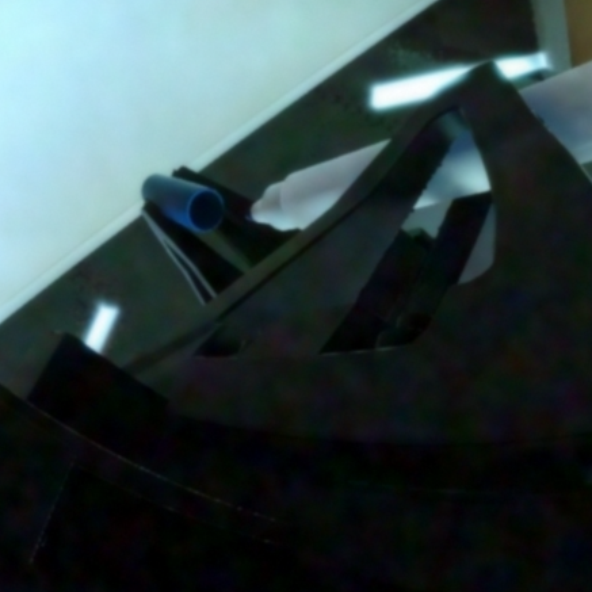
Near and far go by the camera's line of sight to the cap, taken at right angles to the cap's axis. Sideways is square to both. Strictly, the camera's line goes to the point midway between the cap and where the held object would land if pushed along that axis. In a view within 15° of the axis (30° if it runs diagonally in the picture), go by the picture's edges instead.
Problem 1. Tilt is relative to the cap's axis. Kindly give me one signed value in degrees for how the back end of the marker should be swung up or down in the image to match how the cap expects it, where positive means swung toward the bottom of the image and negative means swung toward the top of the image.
+17°
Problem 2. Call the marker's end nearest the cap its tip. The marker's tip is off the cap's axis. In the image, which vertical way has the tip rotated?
Down
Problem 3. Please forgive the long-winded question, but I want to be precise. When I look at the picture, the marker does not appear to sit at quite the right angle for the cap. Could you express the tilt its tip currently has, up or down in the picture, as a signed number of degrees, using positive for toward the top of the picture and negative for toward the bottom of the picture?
-17°
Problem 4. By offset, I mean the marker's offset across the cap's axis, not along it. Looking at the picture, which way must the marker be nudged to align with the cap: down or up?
Down
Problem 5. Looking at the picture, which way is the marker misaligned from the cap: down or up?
Up
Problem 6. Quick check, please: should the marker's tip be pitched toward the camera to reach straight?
Yes
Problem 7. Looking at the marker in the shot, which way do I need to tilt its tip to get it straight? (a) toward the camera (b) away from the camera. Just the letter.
a
